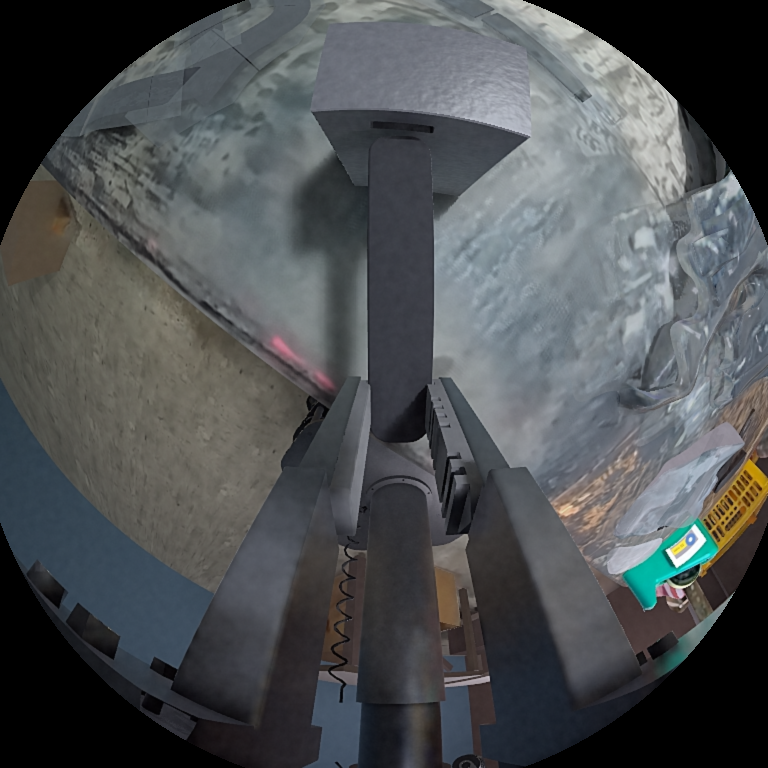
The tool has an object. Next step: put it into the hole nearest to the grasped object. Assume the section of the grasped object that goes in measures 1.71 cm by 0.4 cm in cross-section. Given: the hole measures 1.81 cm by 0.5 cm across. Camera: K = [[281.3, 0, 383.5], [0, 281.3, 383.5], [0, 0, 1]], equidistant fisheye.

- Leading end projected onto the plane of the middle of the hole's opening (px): [400, 129]
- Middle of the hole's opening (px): [401, 126]
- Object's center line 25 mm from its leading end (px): [400, 212]
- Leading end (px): [399, 138]
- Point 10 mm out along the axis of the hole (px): [398, 155]
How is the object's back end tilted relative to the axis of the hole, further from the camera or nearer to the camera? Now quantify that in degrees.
11 degrees nearer
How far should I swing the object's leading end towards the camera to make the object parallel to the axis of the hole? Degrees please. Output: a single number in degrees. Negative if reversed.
11
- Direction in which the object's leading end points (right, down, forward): [0.00, -0.97, -0.25]
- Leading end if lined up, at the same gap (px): [400, 136]
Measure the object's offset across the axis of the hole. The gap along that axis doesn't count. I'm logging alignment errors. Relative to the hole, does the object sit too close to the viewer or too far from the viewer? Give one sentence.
It sits too far from the viewer.
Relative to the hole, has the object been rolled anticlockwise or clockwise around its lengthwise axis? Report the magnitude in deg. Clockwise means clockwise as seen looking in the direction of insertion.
1 degree clockwise
